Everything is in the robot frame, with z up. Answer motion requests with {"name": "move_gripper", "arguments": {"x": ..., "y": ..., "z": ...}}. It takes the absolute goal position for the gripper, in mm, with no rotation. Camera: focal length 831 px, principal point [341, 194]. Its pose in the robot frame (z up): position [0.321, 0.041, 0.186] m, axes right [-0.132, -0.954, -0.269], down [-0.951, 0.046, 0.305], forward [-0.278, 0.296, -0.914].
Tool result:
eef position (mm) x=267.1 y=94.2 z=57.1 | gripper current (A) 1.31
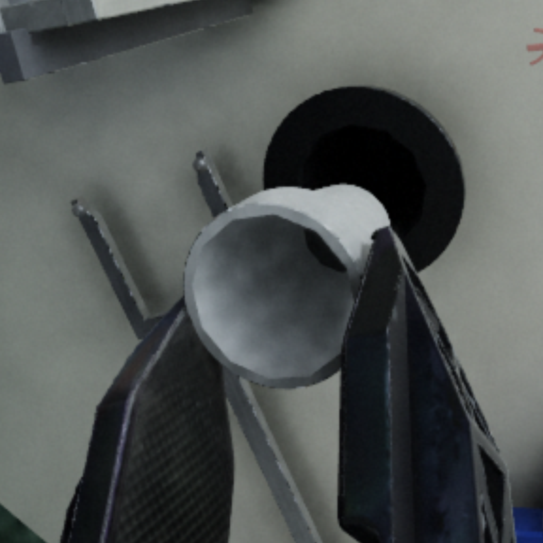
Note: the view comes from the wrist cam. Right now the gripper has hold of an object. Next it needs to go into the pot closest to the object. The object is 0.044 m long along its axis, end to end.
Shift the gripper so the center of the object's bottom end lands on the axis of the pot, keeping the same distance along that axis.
{"name": "move_gripper", "arguments": {"x": 269.3, "y": 96.5, "z": 57.1}}
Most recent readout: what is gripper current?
1.31 A
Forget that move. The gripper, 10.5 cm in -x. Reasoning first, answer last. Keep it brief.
Now at x=267.1 y=94.2 z=57.1
Move by x=-105.0 y=0.0 z=0.0
x: 267.1 - 105.0 = 162.1
y: 94.2 + 0.0 = 94.2
z: 57.1 + 0.0 = 57.1
=> {"name": "move_gripper", "arguments": {"x": 162.1, "y": 94.2, "z": 57.1}}
